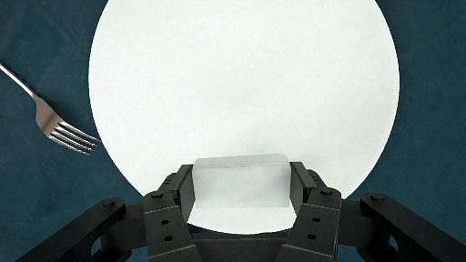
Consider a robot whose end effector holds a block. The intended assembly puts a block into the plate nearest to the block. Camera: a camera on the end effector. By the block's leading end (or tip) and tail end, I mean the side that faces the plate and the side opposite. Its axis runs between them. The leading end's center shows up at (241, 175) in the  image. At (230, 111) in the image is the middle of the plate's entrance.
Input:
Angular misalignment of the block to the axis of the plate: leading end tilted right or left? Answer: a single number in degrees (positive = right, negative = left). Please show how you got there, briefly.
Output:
Leading end at (241, 175)
10 mm back along its center line: (241, 185)
If it were straight, that would be at (239, 184)
The difference has a component of 2.5 px right
At about 1.72 px/mm, that's 2.5 / 1.72 = 1.5 mm
Its tail end leans asin(1.5 / 10) = 9° that way, so its leading end points left
Final answer: -9
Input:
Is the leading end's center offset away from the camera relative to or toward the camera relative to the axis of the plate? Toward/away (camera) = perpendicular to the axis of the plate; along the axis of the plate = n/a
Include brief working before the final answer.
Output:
Leading end at (241, 175), plate at (230, 111)
Gap along the axis ≈ 27.4 mm
Pushed straight in, it lands at (246, 156)
Its miss has a component of 36.6 px away from the camera
Scale that way ≈ 1.33 px/mm
Offset = 36.6 / 1.33 = 27.5 mm
Final answer: away
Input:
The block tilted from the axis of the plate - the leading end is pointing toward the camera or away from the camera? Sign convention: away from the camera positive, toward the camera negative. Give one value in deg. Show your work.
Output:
Leading end at (241, 175)
10 mm back along its center line: (241, 185)
If it were straight, that would be at (239, 184)
The difference has a component of 0.6 px away from the camera
At about 1.47 px/mm, that's 0.6 / 1.47 = 0.4 mm
Its tail end leans asin(0.4 / 10) = 2° that way, so its leading end points toward the camera
Final answer: -2
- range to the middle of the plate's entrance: 17.6 cm
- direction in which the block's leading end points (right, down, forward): [0.03, -0.42, 0.91]
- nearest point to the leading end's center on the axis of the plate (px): (222, 124)
